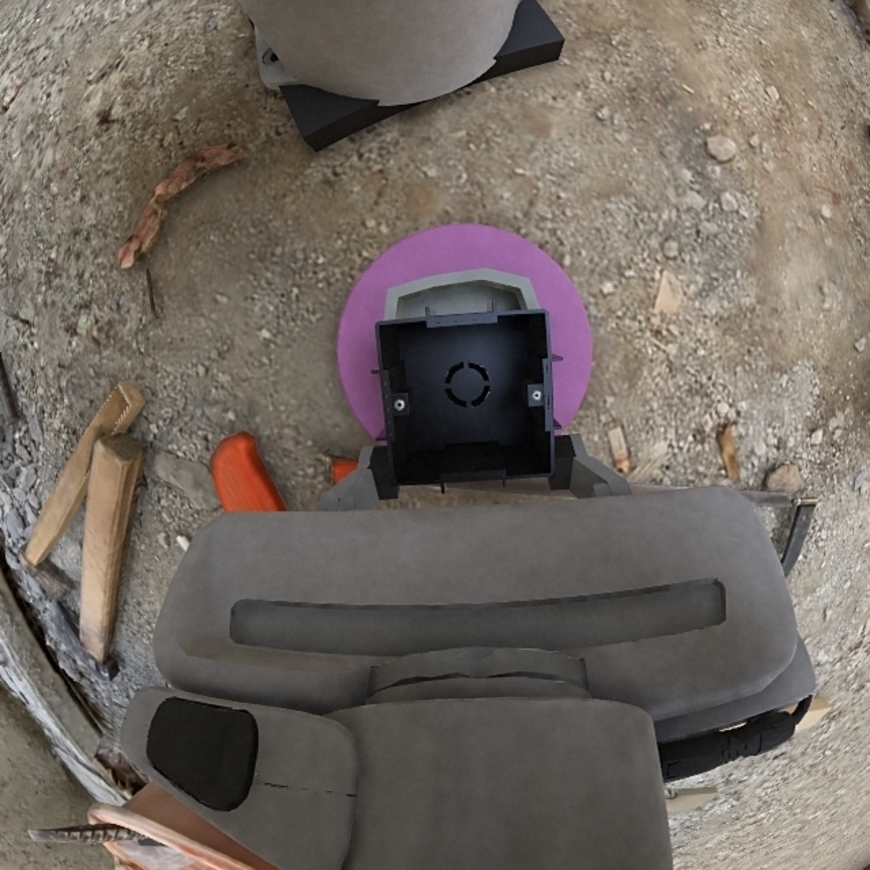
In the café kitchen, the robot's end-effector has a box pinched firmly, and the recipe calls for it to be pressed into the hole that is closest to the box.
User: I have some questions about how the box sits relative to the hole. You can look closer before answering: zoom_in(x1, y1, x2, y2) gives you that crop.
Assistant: zoom_in(270, 230, 560, 520)
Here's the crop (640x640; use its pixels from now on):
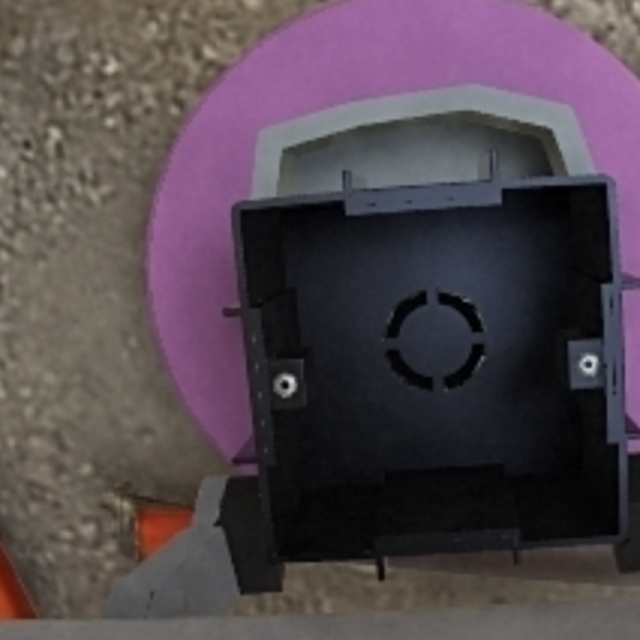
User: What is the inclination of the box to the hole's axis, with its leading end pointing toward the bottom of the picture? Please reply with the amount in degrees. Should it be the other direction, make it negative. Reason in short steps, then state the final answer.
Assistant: Leading end at (435, 339)
30 mm back along its center line: (435, 361)
If it were straight, that would be at (434, 360)
The difference has a component of 1.0 px toward the bottom of the picture
At about 5.37 px/mm, that's 1.0 / 5.37 = 0.2 mm
Its tail end leans asin(0.2 / 30) = 0° that way
Final answer: 0
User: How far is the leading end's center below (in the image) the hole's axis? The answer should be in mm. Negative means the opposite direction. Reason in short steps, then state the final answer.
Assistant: Leading end at (435, 339), hole at (427, 270)
Gap along the axis ≈ 27.1 mm
Pushed straight in, it lands at (435, 326)
Its miss has a component of 55.8 px toward the bottom of the picture
Scale that way ≈ 4.13 px/mm
Offset = 55.8 / 4.13 = 13.5 mm
Final answer: 13.5
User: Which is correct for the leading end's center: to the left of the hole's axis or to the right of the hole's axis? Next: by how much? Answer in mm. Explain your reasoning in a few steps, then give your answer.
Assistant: Leading end at (435, 339), hole at (427, 270)
Gap along the axis ≈ 27.1 mm
Pushed straight in, it lands at (435, 326)
Its miss has a component of 9.2 px right
Scale that way ≈ 4.17 px/mm
Offset = 9.2 / 4.17 = 2.2 mm
Final answer: right, 2.2 mm
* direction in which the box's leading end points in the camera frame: [0.07, -0.24, 0.97]
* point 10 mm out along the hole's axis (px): (426, 272)
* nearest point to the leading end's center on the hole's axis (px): (425, 276)
